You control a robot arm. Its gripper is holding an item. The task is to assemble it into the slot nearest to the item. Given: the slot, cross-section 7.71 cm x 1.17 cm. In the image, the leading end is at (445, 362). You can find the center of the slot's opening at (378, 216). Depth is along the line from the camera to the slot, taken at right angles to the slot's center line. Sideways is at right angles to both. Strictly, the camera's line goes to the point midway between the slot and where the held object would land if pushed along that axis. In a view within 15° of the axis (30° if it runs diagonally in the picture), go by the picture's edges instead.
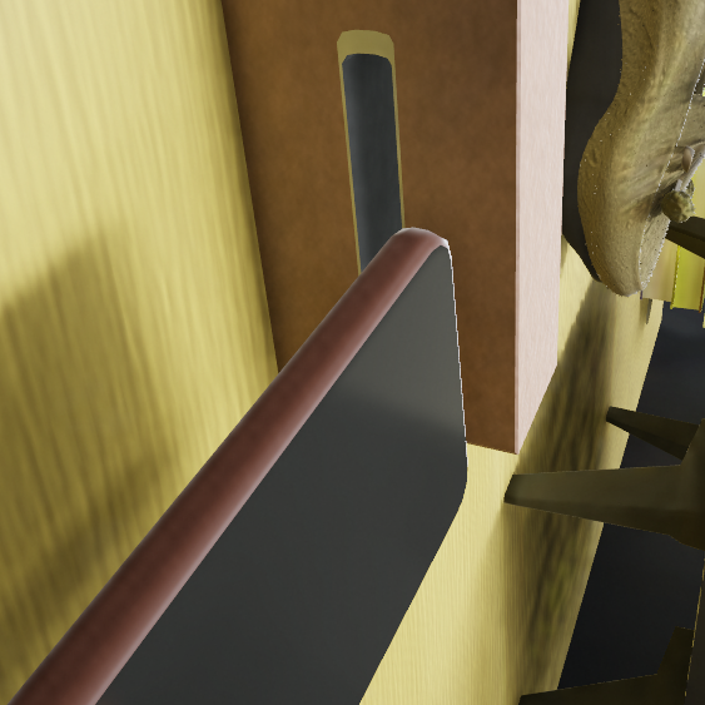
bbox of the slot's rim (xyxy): [342, 53, 409, 354]
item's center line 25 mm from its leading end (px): (388, 453)
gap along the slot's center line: 30.8 mm
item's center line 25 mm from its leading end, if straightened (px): (396, 442)
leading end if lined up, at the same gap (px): (316, 282)
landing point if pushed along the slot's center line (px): (492, 286)
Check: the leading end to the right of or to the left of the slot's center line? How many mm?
right, 30.6 mm
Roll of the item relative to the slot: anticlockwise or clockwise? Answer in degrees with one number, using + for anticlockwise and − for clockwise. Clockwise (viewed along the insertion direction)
-1
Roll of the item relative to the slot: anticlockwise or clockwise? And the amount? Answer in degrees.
clockwise, 1°
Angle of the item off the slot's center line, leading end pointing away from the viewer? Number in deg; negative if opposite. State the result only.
-8
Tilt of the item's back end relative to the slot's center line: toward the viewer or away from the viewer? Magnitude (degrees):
away, 8°
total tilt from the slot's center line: 8°
